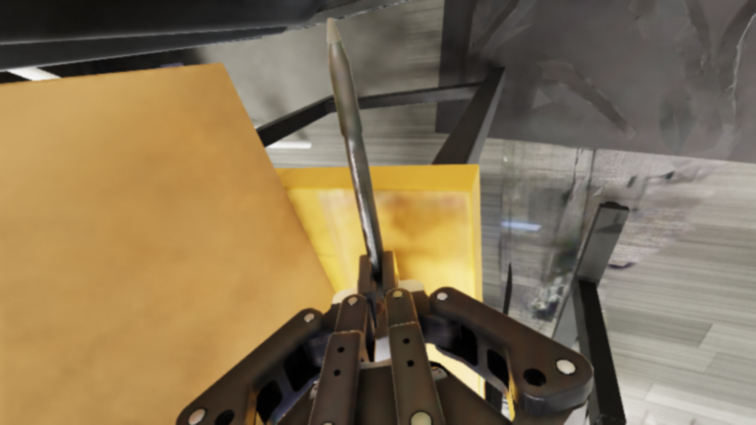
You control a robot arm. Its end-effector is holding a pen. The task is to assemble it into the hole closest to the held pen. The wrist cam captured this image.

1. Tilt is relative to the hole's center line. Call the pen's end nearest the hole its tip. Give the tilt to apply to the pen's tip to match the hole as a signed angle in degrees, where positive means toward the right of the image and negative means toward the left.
+9°
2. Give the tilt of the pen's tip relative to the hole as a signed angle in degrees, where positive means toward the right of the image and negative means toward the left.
-9°
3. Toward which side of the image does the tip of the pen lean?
Left
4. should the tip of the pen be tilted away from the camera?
yes
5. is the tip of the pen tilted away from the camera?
no
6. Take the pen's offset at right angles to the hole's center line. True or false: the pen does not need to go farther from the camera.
False
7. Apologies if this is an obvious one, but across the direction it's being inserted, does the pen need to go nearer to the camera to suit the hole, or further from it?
further
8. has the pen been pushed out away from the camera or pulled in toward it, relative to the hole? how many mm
pulled in toward the camera, 5 mm
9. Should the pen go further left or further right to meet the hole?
left
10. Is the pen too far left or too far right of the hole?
right
